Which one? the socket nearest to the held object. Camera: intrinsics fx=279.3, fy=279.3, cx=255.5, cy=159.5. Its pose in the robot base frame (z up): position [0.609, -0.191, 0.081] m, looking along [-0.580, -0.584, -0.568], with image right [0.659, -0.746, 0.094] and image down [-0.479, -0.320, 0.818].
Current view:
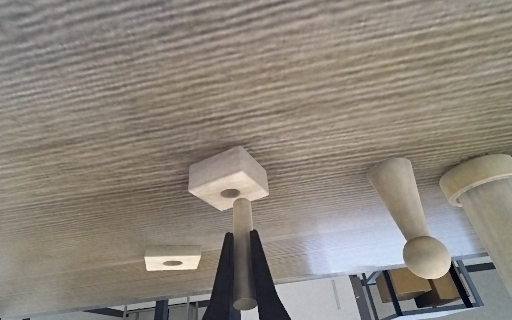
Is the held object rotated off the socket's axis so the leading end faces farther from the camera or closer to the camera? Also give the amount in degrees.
Farther, 18 degrees
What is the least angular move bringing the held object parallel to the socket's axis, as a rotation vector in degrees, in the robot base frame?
[13, -13, 0]
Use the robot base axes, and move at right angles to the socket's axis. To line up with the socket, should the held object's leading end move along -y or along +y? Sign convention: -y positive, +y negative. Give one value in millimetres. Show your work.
Move right ≈ -5.3 mm, along [0.64, -0.77, 0.00]
Move farther from the camera ≈ -0.4 mm, along [-0.77, -0.64, 0.00]
y: -5.3 × -0.77 + -0.4 × -0.64 = 4.3 mm
So: -4.3
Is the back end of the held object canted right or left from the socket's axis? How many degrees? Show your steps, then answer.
Leading end at (241, 203)
30 mm back along its center line: (244, 257)
If it were straight, that would be at (246, 267)
The difference has a component of 1.8 px left
At about 2.41 px/mm, that's 1.8 / 2.41 = 0.7 mm
Its back end leans asin(0.7 / 30) = 1° that way, so its leading end points right
So: Left, 1 degree
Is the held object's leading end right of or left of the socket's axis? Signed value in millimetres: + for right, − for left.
5.3
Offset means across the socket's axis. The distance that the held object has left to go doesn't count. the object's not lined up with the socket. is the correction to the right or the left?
to the left
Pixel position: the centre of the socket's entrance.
(230, 194)
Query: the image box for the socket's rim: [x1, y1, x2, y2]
[220, 189, 240, 198]
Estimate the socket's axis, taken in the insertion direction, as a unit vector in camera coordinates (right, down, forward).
[-0.09, -0.82, 0.57]
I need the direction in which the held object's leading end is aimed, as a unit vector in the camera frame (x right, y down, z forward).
[-0.07, -0.60, 0.79]
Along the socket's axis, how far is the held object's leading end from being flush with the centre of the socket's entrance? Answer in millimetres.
5.4 mm
